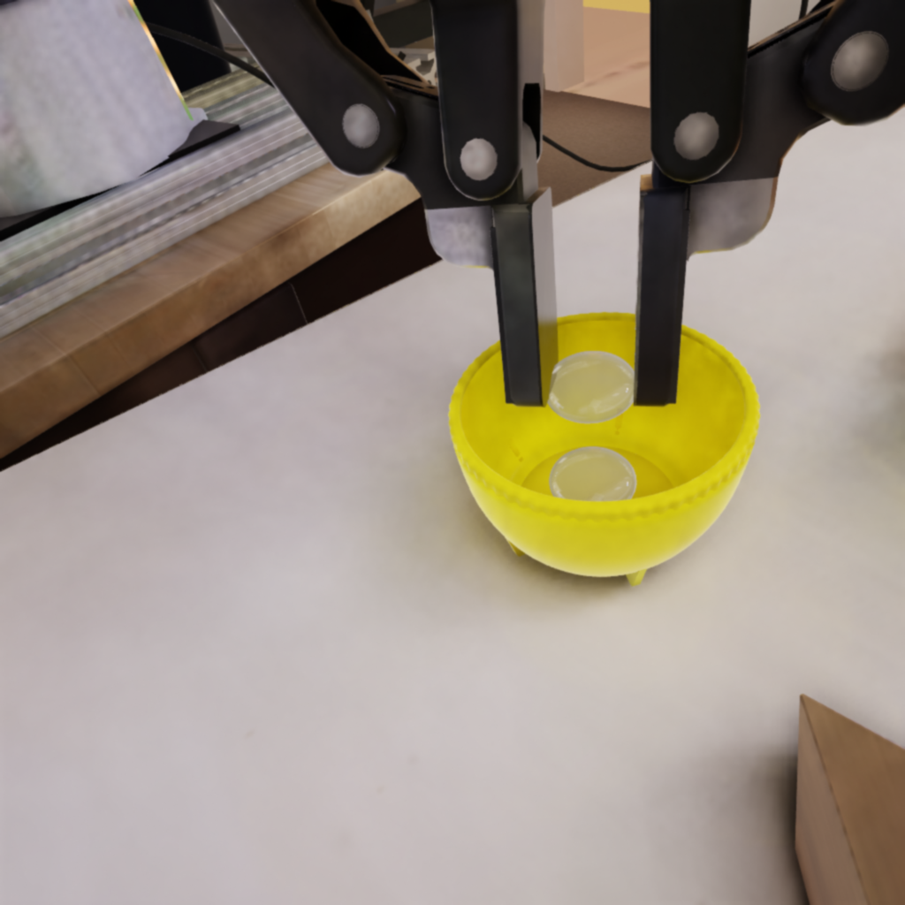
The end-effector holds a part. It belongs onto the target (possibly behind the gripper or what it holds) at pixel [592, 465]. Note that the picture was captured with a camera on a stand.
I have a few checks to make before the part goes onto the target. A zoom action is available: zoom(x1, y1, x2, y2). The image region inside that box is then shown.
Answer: zoom(520, 340, 690, 510)
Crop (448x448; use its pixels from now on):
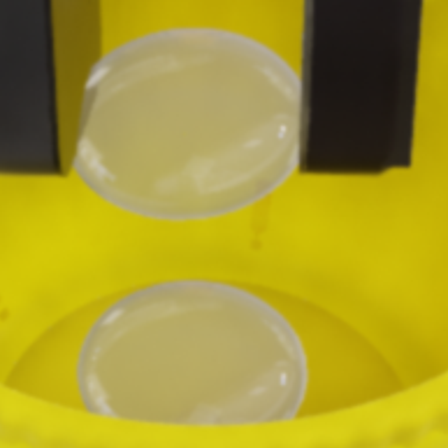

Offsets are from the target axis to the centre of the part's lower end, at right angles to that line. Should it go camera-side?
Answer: Yes.

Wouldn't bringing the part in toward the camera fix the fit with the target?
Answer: Yes

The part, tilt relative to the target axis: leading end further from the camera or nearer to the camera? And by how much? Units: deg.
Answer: nearer, 1°

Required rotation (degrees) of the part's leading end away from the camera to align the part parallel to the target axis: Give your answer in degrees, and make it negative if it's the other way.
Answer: +1

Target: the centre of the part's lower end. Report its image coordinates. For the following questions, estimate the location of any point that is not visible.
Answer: (184, 147)

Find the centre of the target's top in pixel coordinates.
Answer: (190, 331)

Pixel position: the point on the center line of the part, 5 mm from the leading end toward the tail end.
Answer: (183, 96)

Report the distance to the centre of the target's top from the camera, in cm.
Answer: 13.9 cm

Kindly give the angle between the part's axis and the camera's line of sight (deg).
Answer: 50°

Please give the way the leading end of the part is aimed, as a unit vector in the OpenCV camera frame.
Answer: [0.17, 0.71, 0.68]

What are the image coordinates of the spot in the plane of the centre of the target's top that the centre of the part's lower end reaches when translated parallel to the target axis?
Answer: (187, 317)

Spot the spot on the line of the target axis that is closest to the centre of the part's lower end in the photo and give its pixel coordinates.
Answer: (187, 161)
